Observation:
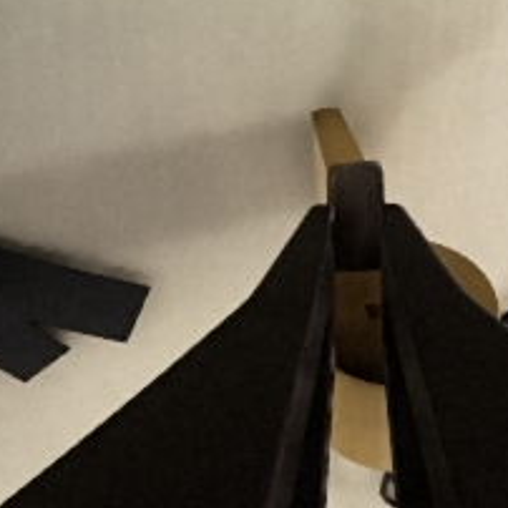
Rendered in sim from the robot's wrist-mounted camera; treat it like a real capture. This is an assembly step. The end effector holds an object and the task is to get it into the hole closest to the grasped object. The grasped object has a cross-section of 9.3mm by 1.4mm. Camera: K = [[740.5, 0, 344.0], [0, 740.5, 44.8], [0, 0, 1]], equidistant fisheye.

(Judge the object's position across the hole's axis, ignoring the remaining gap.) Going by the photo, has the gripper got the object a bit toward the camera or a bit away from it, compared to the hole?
A bit away from the camera, 1.7 mm.

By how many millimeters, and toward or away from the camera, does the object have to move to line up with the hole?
1.7 mm toward the camera.

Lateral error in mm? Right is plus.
-7.0 mm

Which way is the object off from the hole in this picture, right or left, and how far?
Left, 7.0 mm

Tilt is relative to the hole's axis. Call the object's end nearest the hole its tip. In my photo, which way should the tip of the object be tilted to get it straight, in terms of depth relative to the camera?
Away from the camera

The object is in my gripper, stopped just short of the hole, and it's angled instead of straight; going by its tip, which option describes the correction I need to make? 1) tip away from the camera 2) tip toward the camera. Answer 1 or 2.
1

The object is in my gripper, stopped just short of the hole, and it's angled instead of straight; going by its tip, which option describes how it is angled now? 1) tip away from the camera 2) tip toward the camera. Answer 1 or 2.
2

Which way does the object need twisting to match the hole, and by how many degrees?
Counterclockwise, 12°

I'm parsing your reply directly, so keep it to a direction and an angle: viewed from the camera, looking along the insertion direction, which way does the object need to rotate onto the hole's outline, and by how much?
counterclockwise 12°
